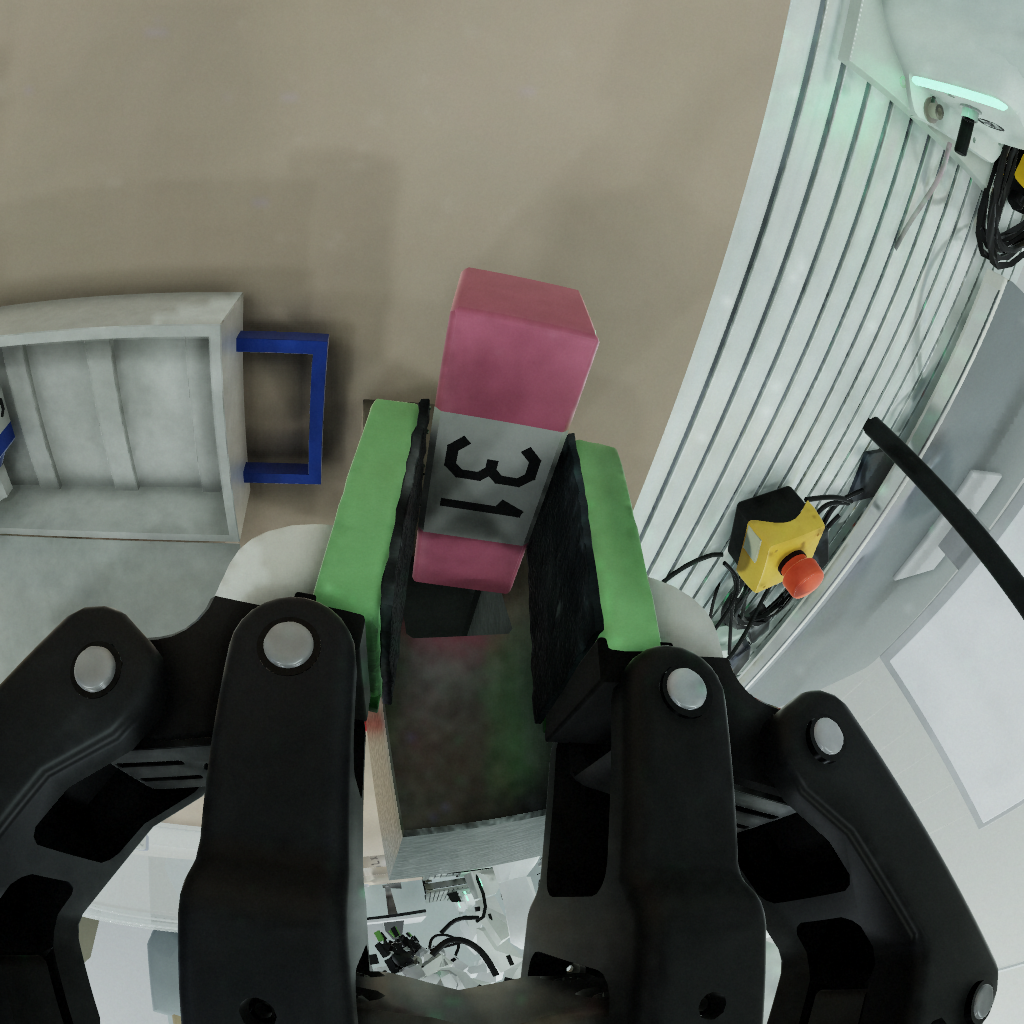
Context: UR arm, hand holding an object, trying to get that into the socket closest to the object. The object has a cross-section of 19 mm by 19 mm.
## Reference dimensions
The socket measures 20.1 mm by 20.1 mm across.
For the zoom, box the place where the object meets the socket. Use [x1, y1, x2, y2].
[150, 220, 760, 830]
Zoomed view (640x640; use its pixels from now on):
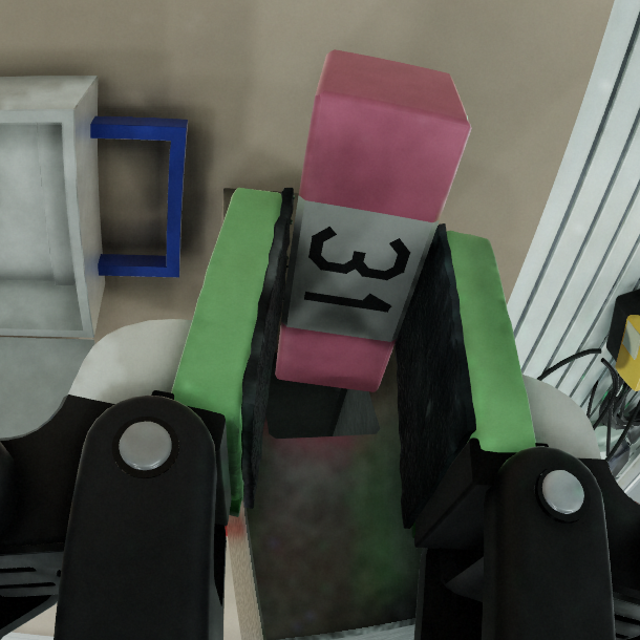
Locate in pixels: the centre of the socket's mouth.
(317, 392)
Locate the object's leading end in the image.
(328, 349)
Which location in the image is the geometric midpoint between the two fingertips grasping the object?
(352, 256)
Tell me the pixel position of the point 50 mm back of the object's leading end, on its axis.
(387, 106)
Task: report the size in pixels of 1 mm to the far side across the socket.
4.1
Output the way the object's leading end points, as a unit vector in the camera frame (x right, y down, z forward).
[-0.22, 0.70, 0.68]
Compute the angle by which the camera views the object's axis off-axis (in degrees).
41 degrees
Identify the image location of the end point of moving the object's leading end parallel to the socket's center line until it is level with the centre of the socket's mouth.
(326, 360)
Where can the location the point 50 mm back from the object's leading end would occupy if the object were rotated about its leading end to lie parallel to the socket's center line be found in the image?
(398, 99)
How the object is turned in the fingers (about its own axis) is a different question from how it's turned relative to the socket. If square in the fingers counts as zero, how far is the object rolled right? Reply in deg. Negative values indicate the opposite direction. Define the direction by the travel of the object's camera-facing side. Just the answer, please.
0
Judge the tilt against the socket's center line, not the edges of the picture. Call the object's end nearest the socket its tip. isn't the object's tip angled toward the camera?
no
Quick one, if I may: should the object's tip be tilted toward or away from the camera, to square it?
Toward
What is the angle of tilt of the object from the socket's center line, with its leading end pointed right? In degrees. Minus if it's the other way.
+1
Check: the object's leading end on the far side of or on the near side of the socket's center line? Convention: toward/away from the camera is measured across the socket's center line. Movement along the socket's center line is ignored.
far side
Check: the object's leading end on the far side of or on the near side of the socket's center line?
far side
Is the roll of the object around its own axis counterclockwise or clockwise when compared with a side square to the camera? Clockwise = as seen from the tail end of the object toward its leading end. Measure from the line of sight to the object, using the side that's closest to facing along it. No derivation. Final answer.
counterclockwise
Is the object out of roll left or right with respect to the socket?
left
